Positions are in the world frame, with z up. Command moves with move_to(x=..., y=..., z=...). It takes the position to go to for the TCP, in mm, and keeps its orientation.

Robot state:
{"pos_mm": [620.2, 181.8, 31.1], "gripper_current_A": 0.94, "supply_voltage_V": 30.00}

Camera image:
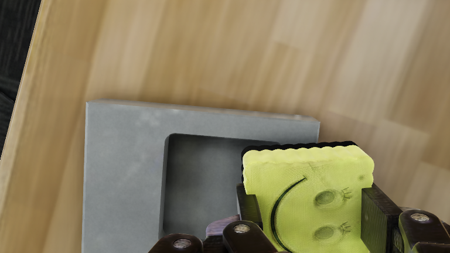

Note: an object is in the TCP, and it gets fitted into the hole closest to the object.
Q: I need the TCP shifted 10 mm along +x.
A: move_to(x=630.2, y=181.8, z=31.1)
